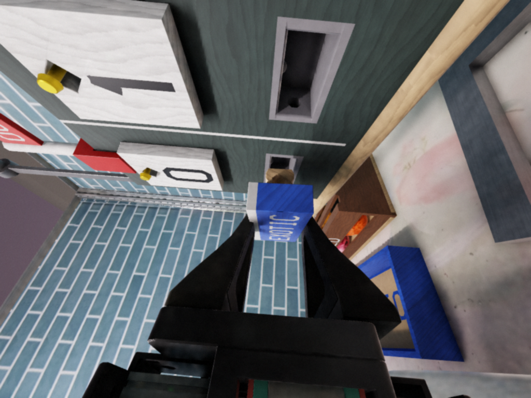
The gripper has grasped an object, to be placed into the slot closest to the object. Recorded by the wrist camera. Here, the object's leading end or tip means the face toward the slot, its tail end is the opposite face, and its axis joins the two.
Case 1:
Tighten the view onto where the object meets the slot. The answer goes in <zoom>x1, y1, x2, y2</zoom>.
<zoom>200, 80, 380, 260</zoom>
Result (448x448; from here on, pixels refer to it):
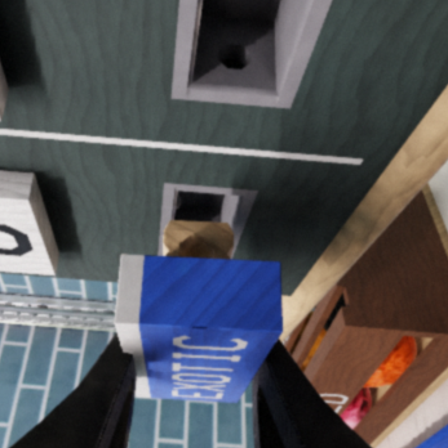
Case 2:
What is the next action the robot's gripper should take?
Twist the object 3 degrees clockwise, as seen from its tail end. Shift the object 1.5 mm right and 18.0 mm away from the camera. Then guide it straight in.
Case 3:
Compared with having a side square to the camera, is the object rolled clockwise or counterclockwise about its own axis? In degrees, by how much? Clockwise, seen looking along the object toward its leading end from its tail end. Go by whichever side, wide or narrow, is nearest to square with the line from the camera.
clockwise, 2 degrees
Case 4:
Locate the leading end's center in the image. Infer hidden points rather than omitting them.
(195, 253)
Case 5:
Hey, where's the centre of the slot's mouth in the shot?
(201, 228)
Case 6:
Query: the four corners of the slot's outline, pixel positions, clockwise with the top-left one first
(175, 191), (242, 196), (221, 258), (168, 254)
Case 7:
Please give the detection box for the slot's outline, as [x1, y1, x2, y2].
[168, 191, 242, 258]
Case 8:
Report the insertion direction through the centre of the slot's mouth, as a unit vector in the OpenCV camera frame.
[0.06, -0.92, 0.38]
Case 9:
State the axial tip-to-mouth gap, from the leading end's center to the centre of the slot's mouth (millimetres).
18.8 mm
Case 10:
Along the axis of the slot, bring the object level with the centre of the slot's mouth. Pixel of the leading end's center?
(197, 199)
